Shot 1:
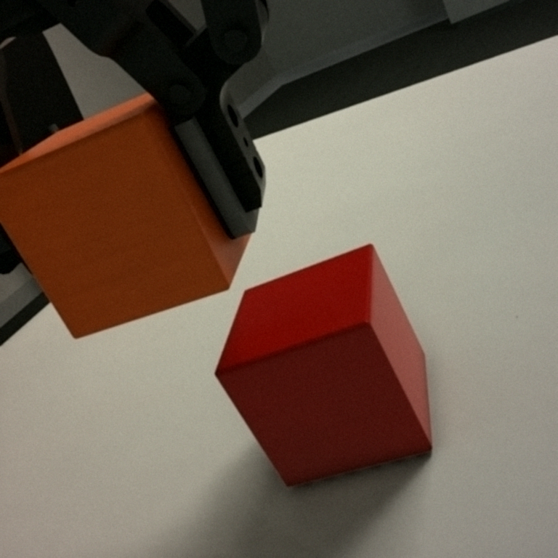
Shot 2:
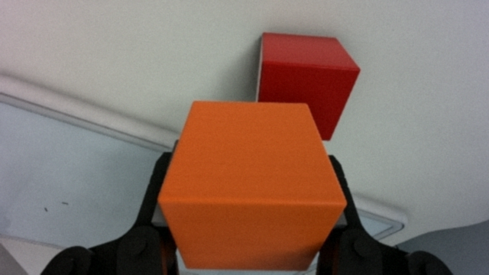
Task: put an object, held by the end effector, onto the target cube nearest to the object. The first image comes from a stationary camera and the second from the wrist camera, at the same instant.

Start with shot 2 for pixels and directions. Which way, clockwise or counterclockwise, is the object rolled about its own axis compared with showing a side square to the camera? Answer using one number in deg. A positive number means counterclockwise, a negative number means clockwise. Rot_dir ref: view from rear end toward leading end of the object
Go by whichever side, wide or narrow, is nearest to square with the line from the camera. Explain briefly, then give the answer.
Across its leading end, its midline runs from (199, 142) to (297, 144)
Square to the camera, that would run from (199, 143) to (297, 143)
So it's rolled about 2° clockwise
So: -2

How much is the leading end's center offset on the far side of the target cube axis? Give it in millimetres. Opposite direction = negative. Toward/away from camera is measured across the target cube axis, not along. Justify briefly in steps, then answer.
Shot 2: leading end at (248, 143), target cube at (300, 107)
Shot 1: leading end at (173, 276), target cube at (297, 303)
Let g be the gap along the axis, d the offset away from shot 2's camera, and s the offset to the right in shot 2
s ≈ -29.4 mm
In shot 2 it looks 11.4 mm out along the axis: 0.57 g + 0.8 d + 0.16 s = 11.4
In shot 1 it looks 25.4 mm out along the axis: 0.9 g - 0.42 d - 0.07 s = 25.4
Solving: g = 26.5 mm, d = 1.2 mm
So: 1.2

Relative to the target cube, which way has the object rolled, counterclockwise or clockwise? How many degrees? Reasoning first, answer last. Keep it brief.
Across its leading end, its midline runs from (199, 142) to (297, 144)
Matched to the target cube, that would run from (198, 141) to (296, 145)
So it's rolled about 2° counterclockwise
So: counterclockwise, 2°

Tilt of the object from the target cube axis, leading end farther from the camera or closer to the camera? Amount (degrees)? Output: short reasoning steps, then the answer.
Leading end at (248, 143)
50 mm back along its center line: (249, 244)
If it were straight, that would be at (240, 245)
The difference has a component of 1.0 px closer to the camera
At about 1.32 px/mm, that's 1.0 / 1.32 = 0.8 mm
Its rear end leans asin(0.8 / 50) = 1° that way, so its leading end points farther from the camera
So: farther, 1°

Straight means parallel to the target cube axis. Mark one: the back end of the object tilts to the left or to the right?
right

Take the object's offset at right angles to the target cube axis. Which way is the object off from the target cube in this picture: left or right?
left
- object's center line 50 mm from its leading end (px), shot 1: (92, 124)
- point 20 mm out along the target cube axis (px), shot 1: (268, 251)
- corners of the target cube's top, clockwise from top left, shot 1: (243, 289), (372, 241), (368, 321), (212, 373)
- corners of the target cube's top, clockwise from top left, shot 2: (262, 61), (362, 69), (330, 141), (254, 135)
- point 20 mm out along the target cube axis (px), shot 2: (305, 129)
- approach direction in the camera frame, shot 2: [0.07, -0.67, 0.74]
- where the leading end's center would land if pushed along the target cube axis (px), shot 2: (250, 113)
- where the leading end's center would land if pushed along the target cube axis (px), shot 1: (215, 343)

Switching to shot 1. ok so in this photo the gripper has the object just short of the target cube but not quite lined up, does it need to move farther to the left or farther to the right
farther to the right

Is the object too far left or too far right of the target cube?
left
